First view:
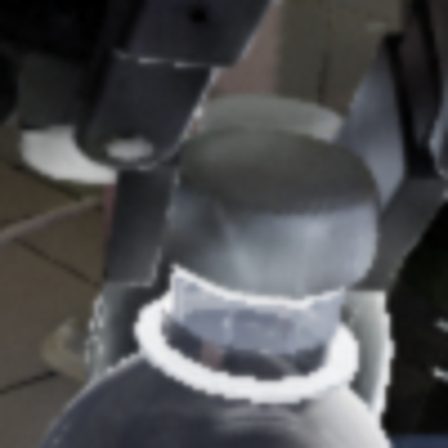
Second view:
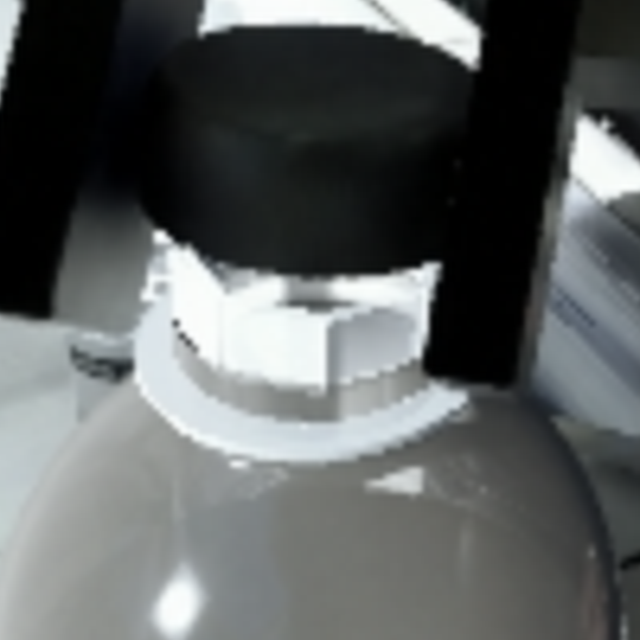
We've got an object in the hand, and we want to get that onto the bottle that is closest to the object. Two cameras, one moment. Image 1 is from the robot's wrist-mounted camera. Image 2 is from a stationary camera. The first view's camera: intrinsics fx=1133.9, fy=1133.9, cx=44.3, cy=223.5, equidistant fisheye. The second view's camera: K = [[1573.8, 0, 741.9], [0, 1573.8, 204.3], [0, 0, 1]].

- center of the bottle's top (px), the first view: (259, 267)
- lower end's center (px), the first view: (263, 242)
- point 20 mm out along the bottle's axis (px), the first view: (279, 128)
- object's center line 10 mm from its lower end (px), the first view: (273, 175)
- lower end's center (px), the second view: (319, 198)
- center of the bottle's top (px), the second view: (318, 239)
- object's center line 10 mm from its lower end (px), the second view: (325, 93)
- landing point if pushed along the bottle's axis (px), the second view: (320, 236)
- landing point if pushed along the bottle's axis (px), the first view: (259, 269)

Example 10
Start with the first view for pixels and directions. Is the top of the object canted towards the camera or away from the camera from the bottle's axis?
towards

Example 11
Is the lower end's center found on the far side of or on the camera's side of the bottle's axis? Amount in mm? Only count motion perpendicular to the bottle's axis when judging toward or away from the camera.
0.6 mm to the camera's side
